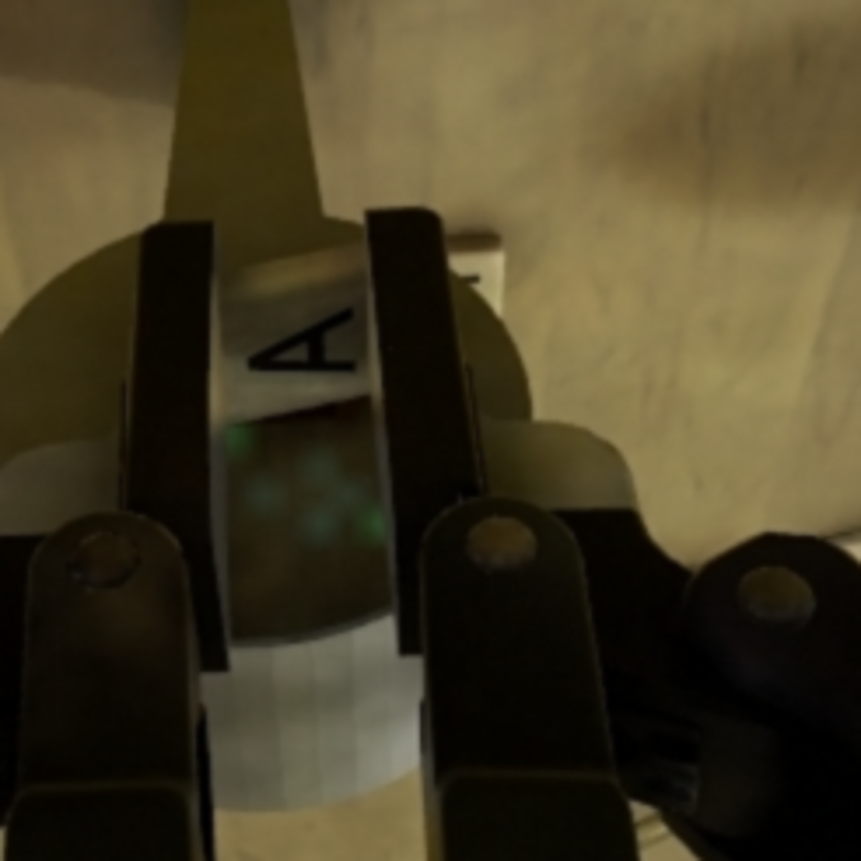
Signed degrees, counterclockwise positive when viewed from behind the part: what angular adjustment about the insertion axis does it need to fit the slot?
-13

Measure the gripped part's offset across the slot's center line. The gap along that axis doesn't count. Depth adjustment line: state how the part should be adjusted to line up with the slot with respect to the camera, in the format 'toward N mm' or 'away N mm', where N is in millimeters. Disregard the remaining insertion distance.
away 3.2 mm

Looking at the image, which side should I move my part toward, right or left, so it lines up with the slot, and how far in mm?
Left, 5.3 mm

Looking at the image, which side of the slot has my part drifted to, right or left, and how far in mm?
Right, 5.3 mm

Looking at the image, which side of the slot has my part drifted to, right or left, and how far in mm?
Right, 5.3 mm

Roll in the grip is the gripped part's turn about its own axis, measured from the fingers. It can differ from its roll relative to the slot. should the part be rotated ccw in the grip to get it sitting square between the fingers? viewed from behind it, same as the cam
no

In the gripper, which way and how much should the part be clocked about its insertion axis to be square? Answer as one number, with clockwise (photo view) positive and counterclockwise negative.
13°

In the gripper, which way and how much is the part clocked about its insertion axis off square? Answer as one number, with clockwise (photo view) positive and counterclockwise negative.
-13°
